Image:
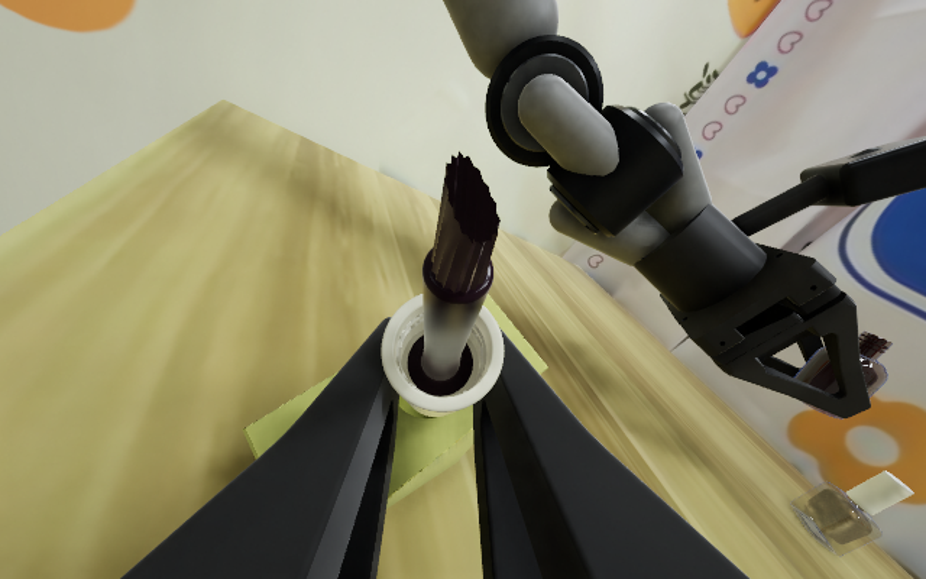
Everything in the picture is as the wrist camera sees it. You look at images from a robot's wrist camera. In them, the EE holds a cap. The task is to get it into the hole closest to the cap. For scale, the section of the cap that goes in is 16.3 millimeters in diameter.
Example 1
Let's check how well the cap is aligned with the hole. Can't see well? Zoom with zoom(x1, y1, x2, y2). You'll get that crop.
zoom(250, 200, 550, 500)
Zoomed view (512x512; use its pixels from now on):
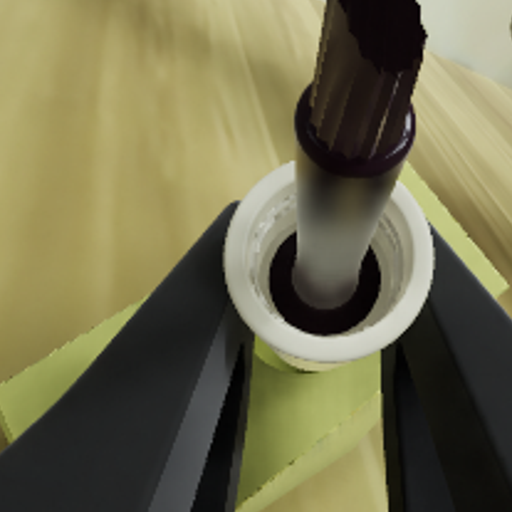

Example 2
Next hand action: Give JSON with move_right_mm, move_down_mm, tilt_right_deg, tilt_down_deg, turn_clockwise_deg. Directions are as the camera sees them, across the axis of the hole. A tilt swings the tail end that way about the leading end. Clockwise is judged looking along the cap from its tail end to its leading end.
{"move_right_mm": -1.6, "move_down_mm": -2.8, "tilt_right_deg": 3, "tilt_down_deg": -6, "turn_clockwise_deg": 0}
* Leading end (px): (317, 313)
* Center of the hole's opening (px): (303, 306)
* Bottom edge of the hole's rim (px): (300, 373)
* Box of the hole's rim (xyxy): [238, 245, 366, 373]
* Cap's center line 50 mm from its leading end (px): (337, 218)
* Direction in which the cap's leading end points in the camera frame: [-0.10, 0.38, 0.92]
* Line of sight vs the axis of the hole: 14°

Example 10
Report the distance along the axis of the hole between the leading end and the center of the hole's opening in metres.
Can't tell exactly from nearly end-on: about 0.002 to 0.013 m. A side view would help.
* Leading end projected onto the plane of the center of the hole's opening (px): (313, 324)
